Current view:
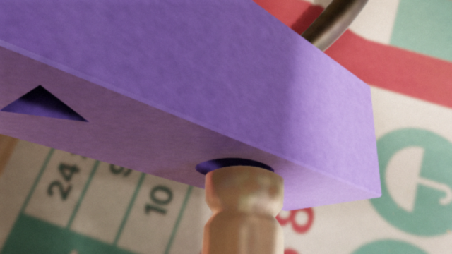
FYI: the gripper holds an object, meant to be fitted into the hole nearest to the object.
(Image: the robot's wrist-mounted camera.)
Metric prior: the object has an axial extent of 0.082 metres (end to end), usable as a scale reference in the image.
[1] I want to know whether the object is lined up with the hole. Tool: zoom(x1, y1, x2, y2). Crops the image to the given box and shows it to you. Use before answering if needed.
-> zoom(150, 94, 310, 254)
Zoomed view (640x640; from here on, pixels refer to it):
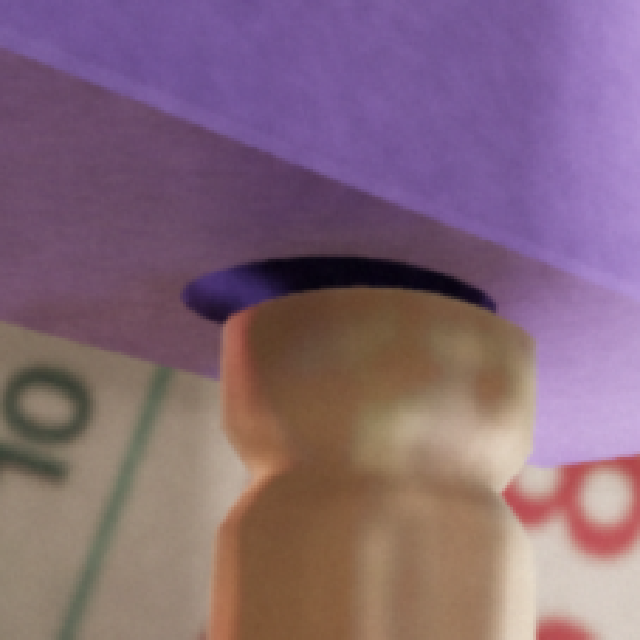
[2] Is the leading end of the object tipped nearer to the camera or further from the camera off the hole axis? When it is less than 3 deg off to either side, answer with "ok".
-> ok
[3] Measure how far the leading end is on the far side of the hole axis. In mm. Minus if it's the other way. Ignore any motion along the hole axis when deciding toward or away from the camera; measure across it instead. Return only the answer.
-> -2.7
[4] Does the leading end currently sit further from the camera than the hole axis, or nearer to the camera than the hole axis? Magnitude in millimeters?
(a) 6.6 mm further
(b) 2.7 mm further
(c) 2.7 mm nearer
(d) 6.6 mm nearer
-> c
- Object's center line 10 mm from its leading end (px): x=375, y=543
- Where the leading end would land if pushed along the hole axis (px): x=381, y=290
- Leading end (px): x=381, y=328
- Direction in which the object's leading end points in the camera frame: [0.04, -0.93, 0.37]
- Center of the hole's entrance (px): x=339, y=305
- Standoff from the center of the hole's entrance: 1.9 mm
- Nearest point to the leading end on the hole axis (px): x=339, y=343
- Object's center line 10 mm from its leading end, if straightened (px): x=379, y=543
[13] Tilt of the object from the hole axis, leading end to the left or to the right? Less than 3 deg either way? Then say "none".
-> none
